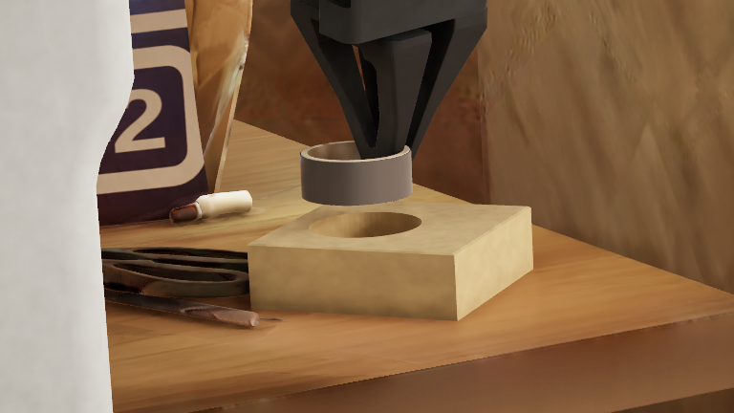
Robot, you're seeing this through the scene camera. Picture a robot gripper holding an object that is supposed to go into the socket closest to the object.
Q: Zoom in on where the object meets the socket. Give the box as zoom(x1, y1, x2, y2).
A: zoom(240, 70, 490, 320)
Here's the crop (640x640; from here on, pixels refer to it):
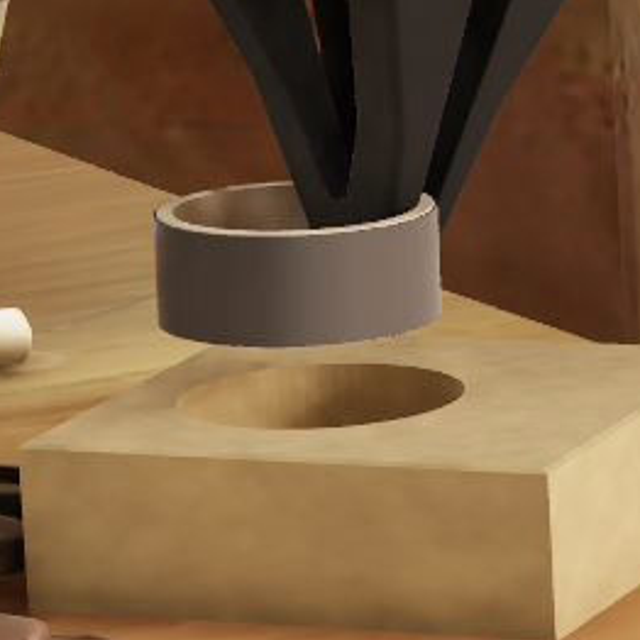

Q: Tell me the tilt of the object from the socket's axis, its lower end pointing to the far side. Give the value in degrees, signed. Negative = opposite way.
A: -0.3

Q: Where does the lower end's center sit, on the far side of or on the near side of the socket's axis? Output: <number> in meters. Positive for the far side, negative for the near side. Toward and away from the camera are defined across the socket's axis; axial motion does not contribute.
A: 0.0062

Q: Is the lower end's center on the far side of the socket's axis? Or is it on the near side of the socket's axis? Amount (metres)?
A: 0.0062 m to the far side

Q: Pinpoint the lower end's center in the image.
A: [299, 318]

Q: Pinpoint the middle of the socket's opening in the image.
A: [320, 395]

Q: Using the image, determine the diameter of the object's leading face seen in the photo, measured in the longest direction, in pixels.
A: 282

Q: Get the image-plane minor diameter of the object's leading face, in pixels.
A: 58

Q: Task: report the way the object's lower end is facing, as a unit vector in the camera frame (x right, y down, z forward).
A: [0.04, 0.98, 0.21]

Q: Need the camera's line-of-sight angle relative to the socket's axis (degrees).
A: 77.2

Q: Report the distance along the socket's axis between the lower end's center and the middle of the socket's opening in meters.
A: 0.0111 m

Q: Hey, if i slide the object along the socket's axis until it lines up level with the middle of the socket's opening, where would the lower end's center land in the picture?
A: [303, 387]
